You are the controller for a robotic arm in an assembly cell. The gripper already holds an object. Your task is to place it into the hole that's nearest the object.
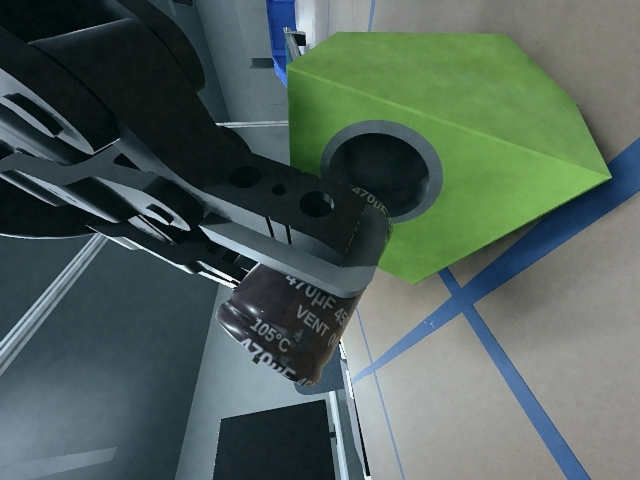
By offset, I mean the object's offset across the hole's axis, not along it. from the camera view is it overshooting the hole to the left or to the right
to the left
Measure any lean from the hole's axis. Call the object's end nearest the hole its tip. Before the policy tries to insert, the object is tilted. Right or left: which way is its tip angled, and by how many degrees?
Right, 7 degrees
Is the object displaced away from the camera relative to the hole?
Yes
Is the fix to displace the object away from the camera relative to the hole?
No
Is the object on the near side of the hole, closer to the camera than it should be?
No
